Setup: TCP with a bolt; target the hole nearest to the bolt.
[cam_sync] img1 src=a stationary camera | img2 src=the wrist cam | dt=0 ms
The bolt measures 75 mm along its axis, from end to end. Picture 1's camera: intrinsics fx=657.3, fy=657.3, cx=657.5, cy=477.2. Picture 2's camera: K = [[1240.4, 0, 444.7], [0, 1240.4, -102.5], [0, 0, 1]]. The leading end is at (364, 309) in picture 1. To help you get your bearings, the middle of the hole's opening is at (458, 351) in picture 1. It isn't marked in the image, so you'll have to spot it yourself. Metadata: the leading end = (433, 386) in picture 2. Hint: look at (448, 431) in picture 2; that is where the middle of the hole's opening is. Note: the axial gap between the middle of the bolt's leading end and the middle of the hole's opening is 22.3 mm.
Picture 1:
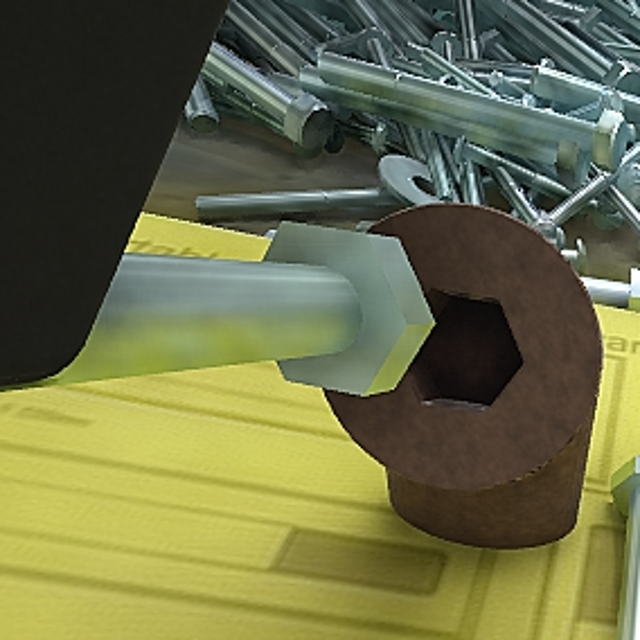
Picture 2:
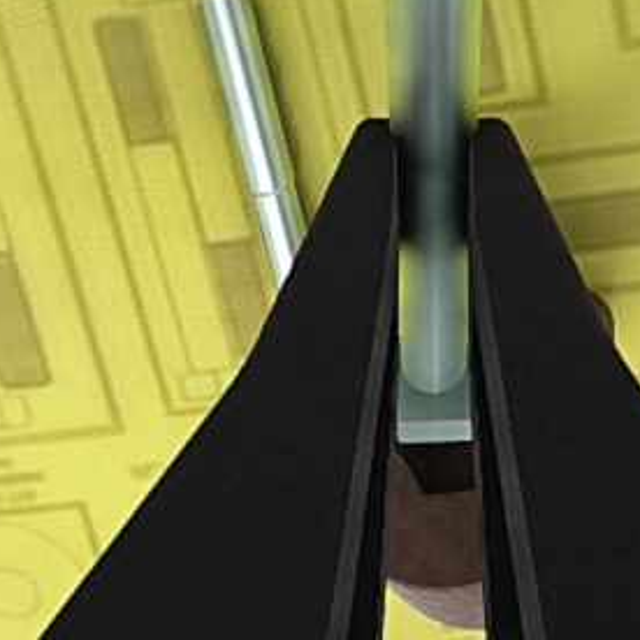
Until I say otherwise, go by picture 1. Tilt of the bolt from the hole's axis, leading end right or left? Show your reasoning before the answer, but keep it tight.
Leading end at (364, 309)
20 mm back along its center line: (160, 314)
If it were straight, that would be at (240, 285)
The difference has a component of 90.9 px left
At about 17.25 px/mm, that's 90.9 / 17.25 = 5.3 mm
Its rear end leans asin(5.3 / 20) = 15° that way, so its leading end points right
Final answer: Right
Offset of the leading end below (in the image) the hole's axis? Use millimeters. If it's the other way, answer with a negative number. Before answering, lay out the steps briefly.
Leading end at (364, 309), hole at (458, 351)
Gap along the axis ≈ 22.3 mm
Pushed straight in, it lands at (431, 322)
Its miss has a component of 29.1 px toward the top of the picture
Scale that way ≈ 8.27 px/mm
Offset = 29.1 / 8.27 = 3.5 mm
Final answer: -3.5
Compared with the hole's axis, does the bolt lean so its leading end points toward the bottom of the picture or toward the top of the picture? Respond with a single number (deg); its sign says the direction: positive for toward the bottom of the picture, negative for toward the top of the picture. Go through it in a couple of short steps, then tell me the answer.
Leading end at (364, 309)
20 mm back along its center line: (160, 314)
If it were straight, that would be at (240, 285)
The difference has a component of 28.5 px toward the bottom of the picture
At about 17.19 px/mm, that's 28.5 / 17.19 = 1.7 mm
Its rear end leans asin(1.7 / 20) = 5° that way, so its leading end points toward the top of the picture
Final answer: -5
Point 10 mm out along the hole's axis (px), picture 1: (437, 350)
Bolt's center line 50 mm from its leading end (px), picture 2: (433, 82)
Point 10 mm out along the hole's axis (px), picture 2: (428, 403)
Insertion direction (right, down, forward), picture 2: [0.24, 0.65, 0.72]
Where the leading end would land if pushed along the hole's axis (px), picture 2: (478, 452)
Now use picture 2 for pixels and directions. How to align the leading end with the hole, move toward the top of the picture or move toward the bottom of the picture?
Up
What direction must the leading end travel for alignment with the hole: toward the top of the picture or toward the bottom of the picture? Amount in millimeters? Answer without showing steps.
Up, 2.8 mm
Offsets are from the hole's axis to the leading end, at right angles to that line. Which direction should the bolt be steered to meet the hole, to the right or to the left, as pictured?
It should be steered to the left.
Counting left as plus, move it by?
3.7 mm
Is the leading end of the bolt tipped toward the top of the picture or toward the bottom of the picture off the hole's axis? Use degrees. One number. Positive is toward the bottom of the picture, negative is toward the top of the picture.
8
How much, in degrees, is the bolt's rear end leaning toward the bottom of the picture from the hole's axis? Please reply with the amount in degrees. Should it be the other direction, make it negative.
-8
